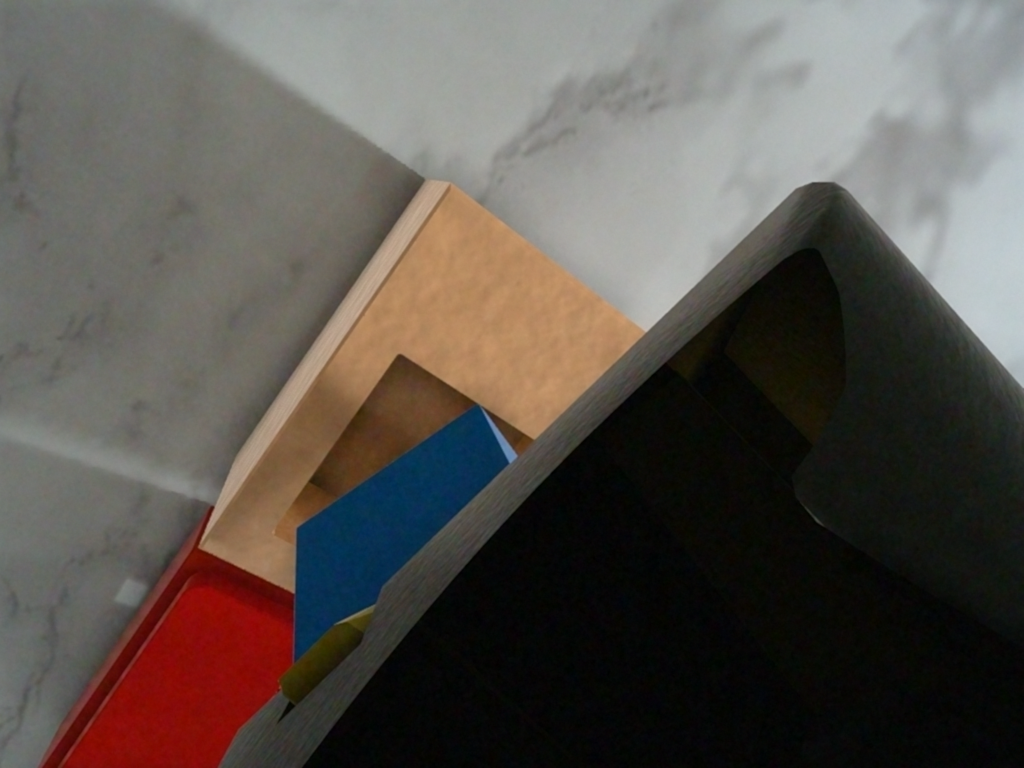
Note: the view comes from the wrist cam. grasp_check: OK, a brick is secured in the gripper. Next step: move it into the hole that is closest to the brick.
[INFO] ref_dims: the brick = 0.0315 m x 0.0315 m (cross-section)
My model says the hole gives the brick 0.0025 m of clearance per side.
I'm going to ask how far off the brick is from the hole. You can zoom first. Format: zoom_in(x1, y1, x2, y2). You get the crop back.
zoom_in(210, 200, 710, 700)
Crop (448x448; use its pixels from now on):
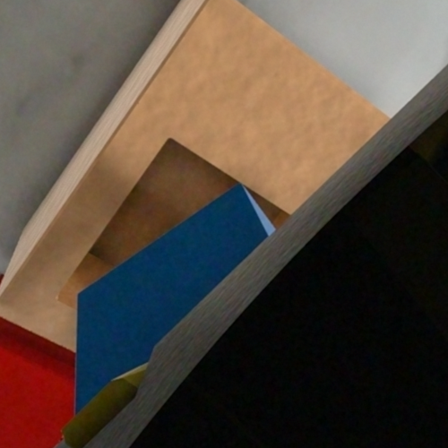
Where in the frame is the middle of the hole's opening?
(195, 267)
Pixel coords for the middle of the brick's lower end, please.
(212, 299)
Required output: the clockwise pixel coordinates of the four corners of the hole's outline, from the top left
(169, 136), (326, 238), (217, 381), (54, 299)
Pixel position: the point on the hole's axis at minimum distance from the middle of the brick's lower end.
(202, 300)
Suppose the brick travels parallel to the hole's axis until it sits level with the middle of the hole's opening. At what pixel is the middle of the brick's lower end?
(204, 267)
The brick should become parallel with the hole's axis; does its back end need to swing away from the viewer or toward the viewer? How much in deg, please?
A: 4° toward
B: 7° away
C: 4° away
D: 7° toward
D
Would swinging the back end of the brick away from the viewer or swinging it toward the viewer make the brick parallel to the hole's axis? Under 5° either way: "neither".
toward
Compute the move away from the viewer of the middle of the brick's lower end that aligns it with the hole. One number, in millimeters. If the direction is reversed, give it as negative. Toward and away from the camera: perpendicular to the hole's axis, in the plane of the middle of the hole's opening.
-0.4
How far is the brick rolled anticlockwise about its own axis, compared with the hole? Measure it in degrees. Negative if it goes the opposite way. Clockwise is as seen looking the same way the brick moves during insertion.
-20
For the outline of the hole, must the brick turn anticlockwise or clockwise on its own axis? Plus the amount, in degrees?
anticlockwise, 20°
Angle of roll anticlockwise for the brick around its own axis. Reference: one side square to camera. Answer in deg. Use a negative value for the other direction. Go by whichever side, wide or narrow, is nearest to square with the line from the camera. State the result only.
20
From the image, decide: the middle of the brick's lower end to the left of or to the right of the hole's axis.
right
